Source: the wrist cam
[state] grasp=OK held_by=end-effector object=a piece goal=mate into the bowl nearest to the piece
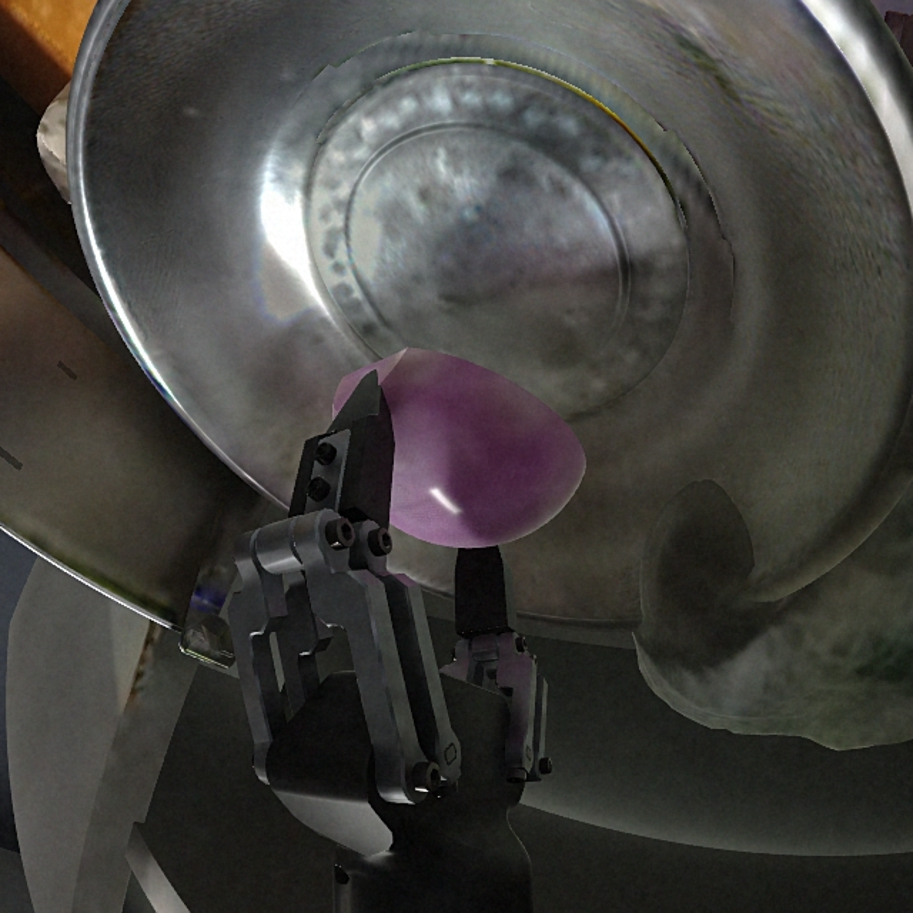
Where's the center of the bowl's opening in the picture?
(381, 354)
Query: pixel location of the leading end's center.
(456, 434)
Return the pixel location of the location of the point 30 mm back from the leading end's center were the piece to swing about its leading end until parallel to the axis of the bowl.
(428, 508)
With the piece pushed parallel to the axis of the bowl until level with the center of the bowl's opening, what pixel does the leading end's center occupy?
(466, 407)
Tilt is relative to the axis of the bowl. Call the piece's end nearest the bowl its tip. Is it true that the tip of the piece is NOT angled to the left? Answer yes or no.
yes
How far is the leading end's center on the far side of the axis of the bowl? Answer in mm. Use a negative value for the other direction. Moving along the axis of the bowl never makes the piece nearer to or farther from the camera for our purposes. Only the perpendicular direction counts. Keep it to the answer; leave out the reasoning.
8
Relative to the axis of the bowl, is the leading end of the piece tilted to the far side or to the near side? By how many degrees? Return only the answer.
near side, 6 degrees
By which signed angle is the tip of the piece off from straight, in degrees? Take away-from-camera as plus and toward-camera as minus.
-6°
